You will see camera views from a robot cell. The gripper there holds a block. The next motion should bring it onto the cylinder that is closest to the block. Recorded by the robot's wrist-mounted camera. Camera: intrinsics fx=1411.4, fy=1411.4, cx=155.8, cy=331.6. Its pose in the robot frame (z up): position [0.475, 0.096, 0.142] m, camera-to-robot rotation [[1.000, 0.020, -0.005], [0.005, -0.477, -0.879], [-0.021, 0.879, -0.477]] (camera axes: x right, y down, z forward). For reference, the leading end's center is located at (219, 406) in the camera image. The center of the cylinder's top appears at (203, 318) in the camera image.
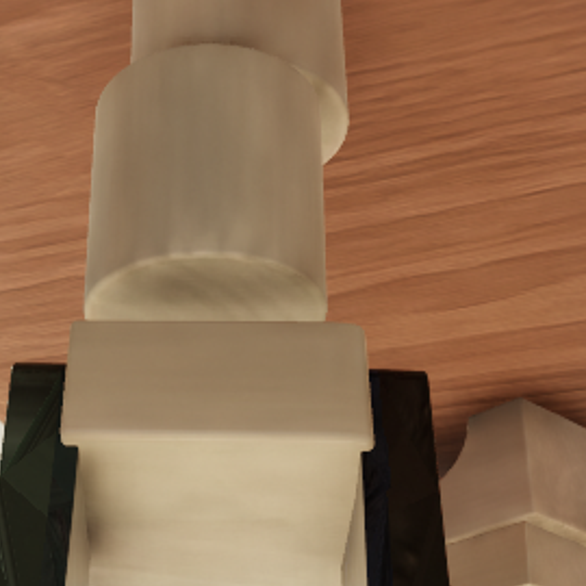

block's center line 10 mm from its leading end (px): (218, 483)
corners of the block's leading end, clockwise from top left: (70, 316), (369, 318), (348, 484), (89, 481)
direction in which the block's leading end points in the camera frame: [0.03, -0.76, 0.65]
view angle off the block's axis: 52.7°
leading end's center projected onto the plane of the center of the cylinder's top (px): (218, 283)
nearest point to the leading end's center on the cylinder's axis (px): (203, 437)
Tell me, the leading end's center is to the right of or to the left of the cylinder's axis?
right
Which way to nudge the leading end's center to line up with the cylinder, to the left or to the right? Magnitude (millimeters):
left, 2 mm
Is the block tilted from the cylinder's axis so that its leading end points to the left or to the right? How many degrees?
right, 0.4°
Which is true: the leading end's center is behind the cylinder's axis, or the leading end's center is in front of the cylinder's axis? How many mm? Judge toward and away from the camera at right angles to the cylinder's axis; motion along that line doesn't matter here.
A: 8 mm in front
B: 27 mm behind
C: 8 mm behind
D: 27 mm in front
A
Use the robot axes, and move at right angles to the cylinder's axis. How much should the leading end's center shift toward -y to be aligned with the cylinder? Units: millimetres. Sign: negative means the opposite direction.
8
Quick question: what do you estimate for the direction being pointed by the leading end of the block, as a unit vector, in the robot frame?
[0.01, -0.20, -0.98]
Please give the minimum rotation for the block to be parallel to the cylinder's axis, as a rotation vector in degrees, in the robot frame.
[12, 1, 0]
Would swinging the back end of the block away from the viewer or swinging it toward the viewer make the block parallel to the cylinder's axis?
away
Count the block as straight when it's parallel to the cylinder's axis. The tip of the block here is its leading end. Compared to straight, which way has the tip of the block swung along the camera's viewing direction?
Away from the camera
